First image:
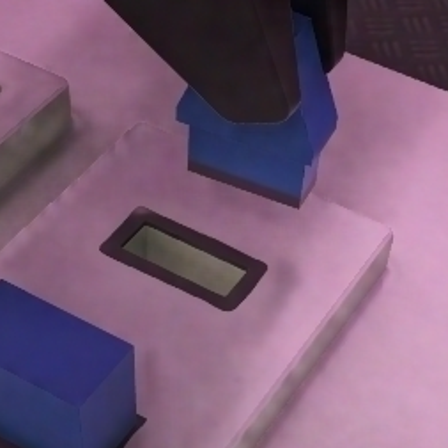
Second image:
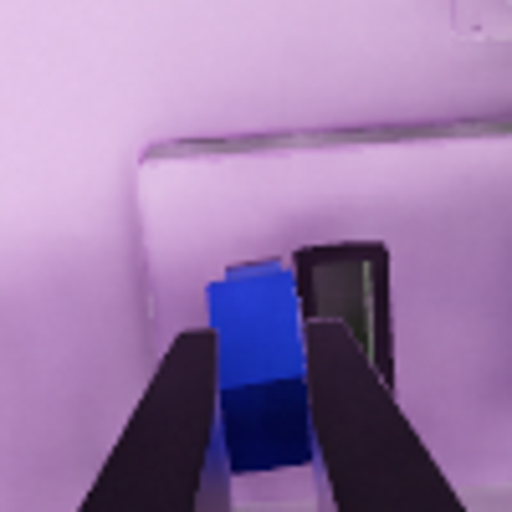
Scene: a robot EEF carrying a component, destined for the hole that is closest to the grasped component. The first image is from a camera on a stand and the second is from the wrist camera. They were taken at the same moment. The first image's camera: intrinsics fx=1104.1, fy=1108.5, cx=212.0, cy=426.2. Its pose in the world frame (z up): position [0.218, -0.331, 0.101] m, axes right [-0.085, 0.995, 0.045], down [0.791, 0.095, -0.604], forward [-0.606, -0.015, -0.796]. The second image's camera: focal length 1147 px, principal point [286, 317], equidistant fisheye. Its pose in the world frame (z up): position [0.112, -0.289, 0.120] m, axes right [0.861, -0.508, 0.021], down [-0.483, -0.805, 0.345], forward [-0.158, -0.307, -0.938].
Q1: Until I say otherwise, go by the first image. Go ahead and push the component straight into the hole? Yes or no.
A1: No. Turn the component 6° clockwise, as seen from its back end. Shift the component 9.5 mm left and 6.2 mm toward the camera. Then push it straight in.
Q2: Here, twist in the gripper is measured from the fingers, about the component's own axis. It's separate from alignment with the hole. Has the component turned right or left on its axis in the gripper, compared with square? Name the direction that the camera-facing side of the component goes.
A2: right
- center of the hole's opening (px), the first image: [184, 257]
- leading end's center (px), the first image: [251, 177]
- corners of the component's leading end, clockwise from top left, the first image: [205, 145], [315, 183], [298, 209], [187, 170]
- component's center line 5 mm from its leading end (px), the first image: [253, 150]
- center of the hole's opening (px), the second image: [345, 333]
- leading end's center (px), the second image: [266, 332]
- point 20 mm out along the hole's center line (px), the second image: [357, 395]
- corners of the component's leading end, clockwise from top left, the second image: [224, 265], [280, 255], [306, 396], [253, 405]
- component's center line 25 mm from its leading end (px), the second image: [267, 422]
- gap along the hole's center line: 11.5 mm
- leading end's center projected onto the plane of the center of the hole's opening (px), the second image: [266, 300]
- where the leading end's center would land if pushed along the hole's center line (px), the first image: [245, 233]
